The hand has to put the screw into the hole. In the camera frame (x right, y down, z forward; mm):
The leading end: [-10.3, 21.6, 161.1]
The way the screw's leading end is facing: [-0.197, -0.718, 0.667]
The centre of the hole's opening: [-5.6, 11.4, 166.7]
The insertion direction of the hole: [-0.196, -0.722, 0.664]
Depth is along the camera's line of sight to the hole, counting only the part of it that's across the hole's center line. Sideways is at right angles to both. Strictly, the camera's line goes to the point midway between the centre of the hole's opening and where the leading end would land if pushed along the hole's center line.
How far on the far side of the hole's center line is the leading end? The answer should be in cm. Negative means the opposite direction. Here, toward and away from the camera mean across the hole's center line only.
0.2

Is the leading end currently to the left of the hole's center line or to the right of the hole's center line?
Left

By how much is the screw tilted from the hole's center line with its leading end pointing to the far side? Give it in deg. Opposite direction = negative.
0
